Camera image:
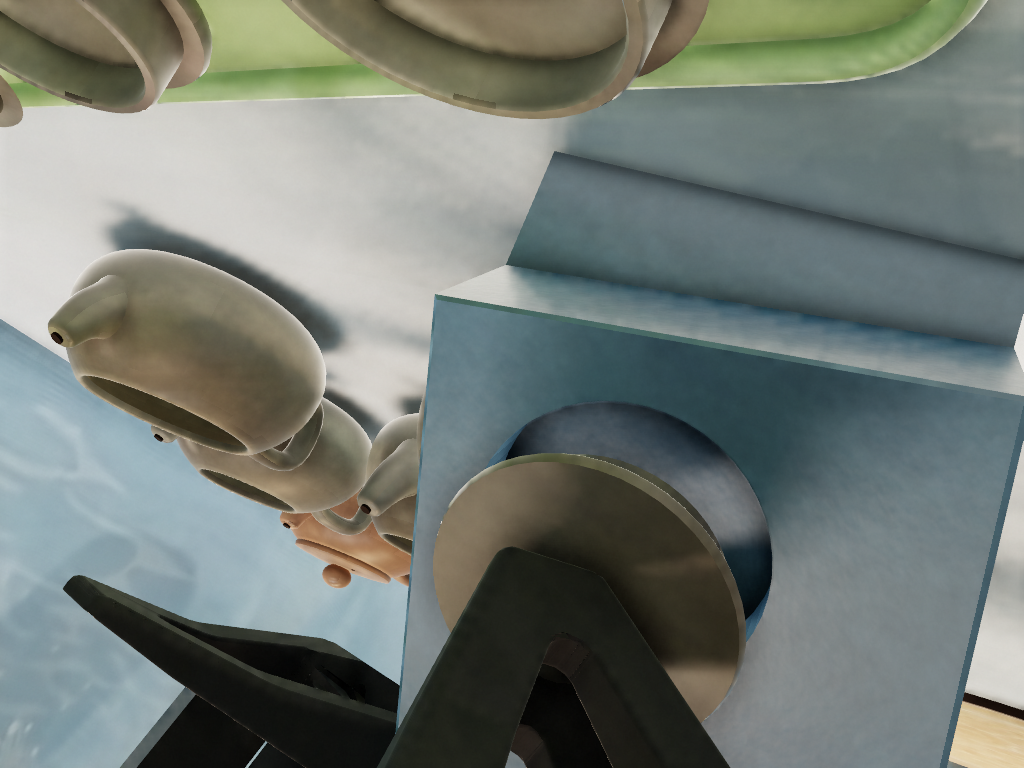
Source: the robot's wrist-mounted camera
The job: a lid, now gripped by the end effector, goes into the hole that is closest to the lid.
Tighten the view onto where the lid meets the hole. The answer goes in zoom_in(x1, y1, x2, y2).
zoom_in(340, 158, 950, 768)
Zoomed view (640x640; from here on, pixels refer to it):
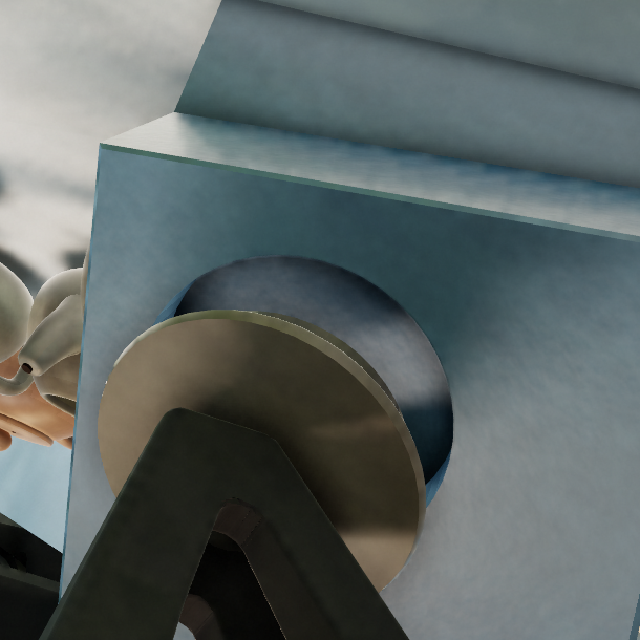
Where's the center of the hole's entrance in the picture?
(287, 413)
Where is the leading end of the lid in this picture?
(279, 430)
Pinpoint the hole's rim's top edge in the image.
(291, 255)
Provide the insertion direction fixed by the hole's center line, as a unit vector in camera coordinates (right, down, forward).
[0.32, -0.22, 0.92]
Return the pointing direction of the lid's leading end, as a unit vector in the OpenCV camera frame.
[0.42, -0.39, 0.82]
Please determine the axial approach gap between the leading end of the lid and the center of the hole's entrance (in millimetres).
7 mm
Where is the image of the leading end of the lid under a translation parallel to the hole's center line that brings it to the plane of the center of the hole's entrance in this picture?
(291, 412)
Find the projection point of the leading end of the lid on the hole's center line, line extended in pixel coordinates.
(275, 431)
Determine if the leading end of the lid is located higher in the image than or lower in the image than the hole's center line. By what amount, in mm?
0 mm
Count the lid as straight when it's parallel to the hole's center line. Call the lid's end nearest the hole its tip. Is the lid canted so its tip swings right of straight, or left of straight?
Right
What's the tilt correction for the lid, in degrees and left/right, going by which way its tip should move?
6.9° left
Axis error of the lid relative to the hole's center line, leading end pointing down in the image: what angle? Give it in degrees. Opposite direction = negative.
-10.7
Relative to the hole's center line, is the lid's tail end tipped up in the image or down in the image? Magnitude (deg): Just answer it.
down, 10.7°
